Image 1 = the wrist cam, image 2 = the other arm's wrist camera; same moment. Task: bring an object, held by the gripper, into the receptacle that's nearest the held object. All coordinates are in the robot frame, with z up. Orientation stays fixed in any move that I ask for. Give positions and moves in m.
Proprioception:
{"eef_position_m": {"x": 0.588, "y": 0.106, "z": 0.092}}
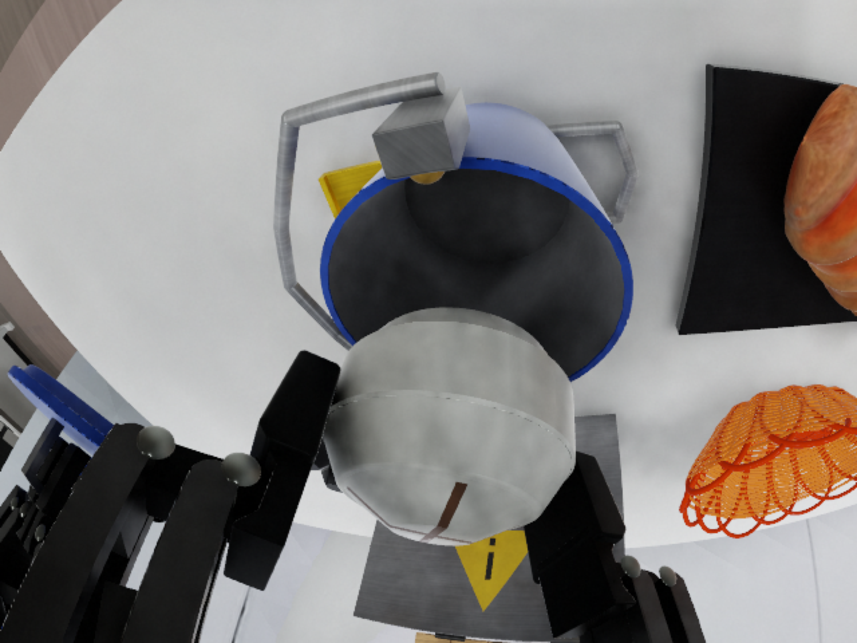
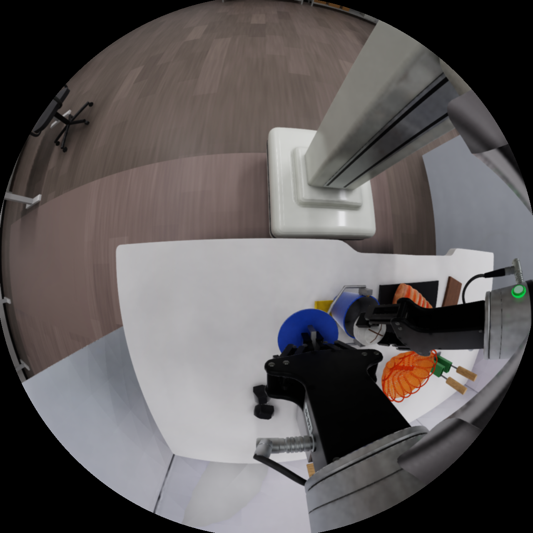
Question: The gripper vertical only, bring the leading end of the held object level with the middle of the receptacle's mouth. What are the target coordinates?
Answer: {"x": 0.588, "y": 0.106, "z": 0.082}
